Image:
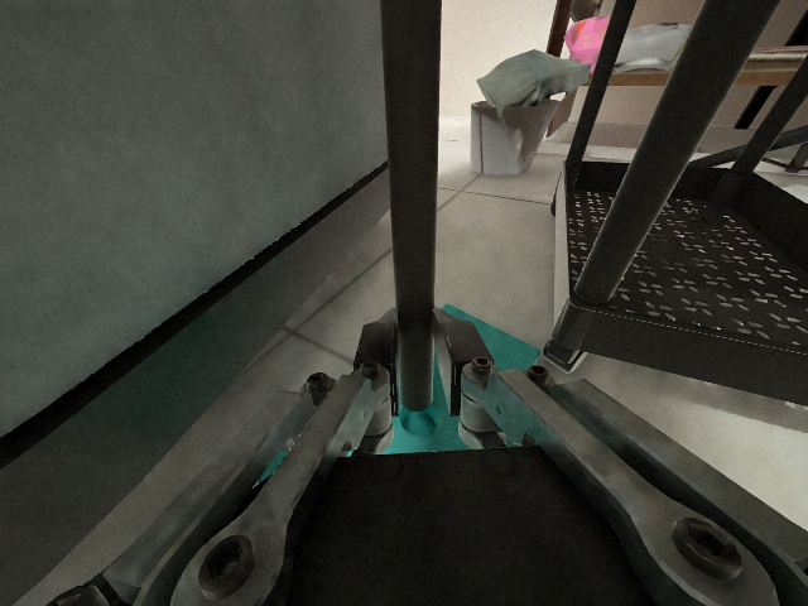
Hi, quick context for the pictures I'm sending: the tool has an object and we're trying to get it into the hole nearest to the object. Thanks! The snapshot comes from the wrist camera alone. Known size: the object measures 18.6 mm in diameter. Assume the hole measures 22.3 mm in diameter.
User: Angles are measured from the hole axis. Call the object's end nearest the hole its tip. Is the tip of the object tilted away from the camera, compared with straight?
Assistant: No

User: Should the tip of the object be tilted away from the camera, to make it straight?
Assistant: Yes

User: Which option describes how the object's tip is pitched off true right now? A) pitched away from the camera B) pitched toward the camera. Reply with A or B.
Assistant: B

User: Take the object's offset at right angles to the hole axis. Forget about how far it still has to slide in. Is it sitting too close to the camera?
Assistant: No

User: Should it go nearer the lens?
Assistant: Yes
